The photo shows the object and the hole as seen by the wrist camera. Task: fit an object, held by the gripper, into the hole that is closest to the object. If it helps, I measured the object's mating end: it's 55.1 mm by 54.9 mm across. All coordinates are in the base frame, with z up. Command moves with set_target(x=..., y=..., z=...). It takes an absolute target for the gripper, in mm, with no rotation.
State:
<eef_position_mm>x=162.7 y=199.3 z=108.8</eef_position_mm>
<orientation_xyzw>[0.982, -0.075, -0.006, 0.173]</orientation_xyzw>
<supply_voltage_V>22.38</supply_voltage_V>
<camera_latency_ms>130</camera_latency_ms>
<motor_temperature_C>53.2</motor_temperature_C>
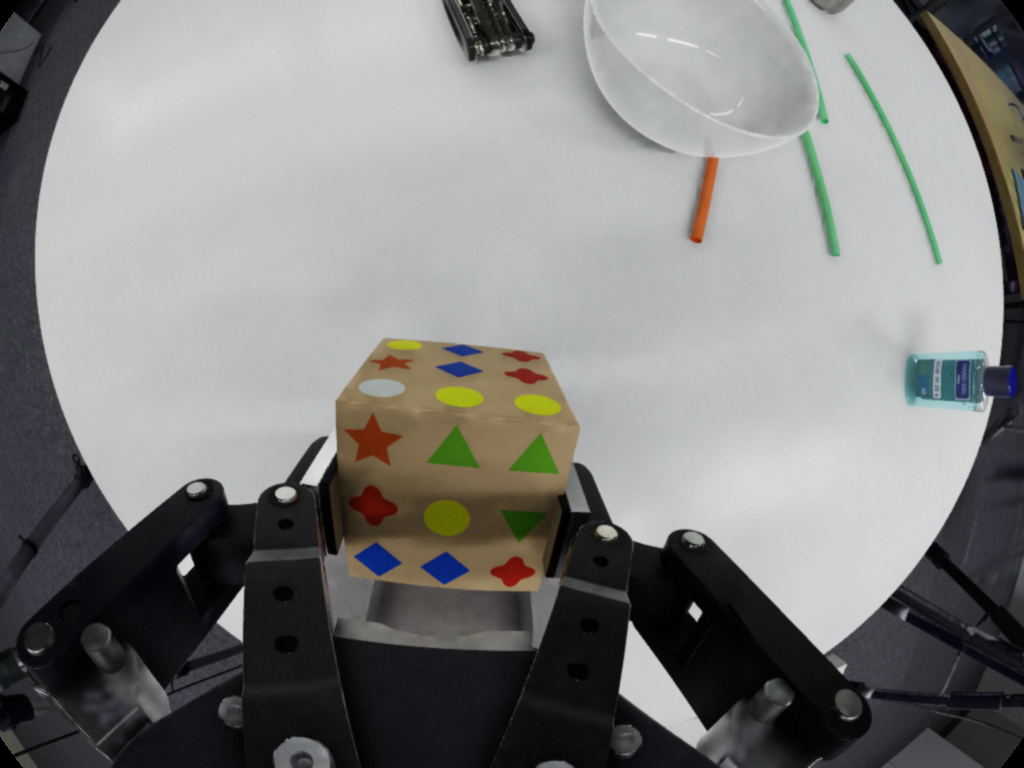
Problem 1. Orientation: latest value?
[0.982, -0.075, -0.006, 0.173]

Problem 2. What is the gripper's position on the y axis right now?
199.3 mm
